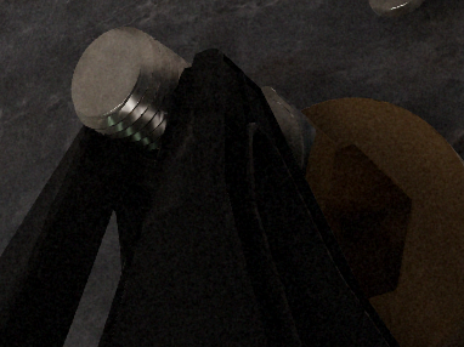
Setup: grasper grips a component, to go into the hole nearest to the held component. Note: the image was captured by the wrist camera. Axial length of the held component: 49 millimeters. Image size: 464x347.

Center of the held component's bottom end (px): (273, 172)
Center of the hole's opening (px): (335, 223)
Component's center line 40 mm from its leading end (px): (144, 94)
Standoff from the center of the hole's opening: 12.3 mm
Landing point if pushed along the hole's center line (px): (304, 197)
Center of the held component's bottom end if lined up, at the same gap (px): (304, 198)

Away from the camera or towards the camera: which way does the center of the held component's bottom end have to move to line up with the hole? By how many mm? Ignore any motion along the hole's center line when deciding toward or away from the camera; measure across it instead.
Towards, 8.4 mm

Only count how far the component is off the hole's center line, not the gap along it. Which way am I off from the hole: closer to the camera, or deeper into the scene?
Deeper into the scene.

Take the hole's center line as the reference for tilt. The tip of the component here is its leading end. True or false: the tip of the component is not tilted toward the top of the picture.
False

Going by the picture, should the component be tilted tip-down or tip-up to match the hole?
tip-down

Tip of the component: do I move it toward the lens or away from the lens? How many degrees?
Toward the lens, 4°

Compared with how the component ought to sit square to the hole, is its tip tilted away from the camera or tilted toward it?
Away from the camera
